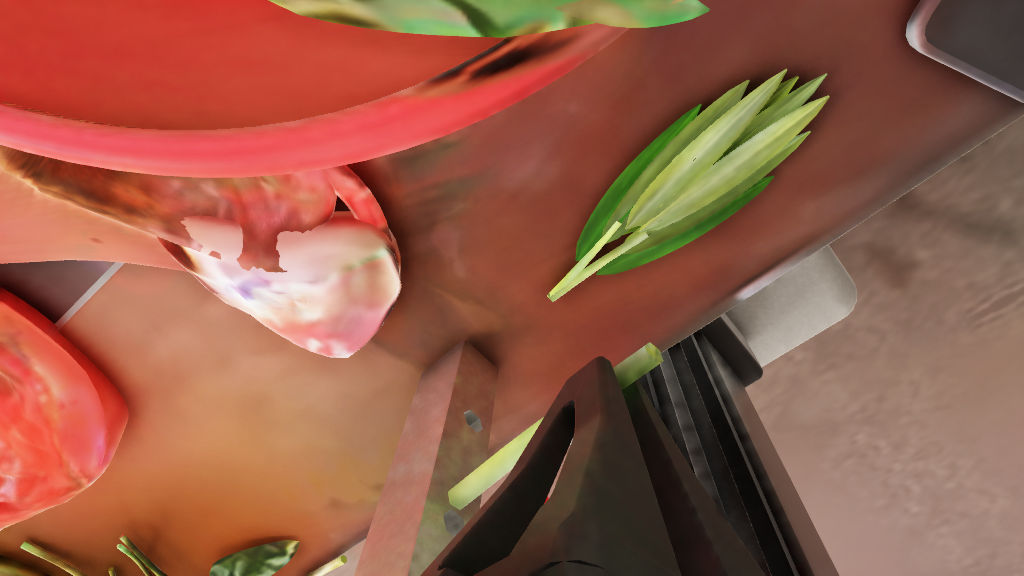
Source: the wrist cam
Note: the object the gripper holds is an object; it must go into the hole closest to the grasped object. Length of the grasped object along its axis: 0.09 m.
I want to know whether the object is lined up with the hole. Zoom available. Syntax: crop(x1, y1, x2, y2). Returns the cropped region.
crop(400, 416, 560, 576)
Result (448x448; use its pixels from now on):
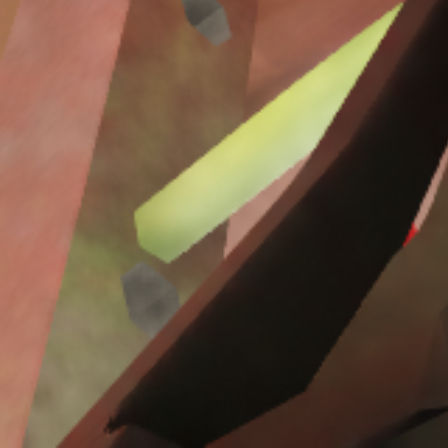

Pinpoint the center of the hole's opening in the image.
[153, 304]

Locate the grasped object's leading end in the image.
[161, 229]

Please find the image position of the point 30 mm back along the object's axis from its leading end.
[310, 119]

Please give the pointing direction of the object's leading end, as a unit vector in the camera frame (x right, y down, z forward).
[-0.58, 0.58, 0.57]

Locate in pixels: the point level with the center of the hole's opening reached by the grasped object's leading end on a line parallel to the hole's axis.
[122, 257]

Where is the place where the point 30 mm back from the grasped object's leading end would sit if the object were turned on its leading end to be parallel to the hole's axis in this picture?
[351, 96]

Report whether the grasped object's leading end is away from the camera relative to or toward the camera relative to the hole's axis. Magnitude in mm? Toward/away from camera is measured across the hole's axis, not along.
Toward, 0.5 mm

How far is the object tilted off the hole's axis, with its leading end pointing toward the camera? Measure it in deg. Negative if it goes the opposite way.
-16

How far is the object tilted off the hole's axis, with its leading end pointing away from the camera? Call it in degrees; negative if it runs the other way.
16

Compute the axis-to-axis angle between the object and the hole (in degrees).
16°
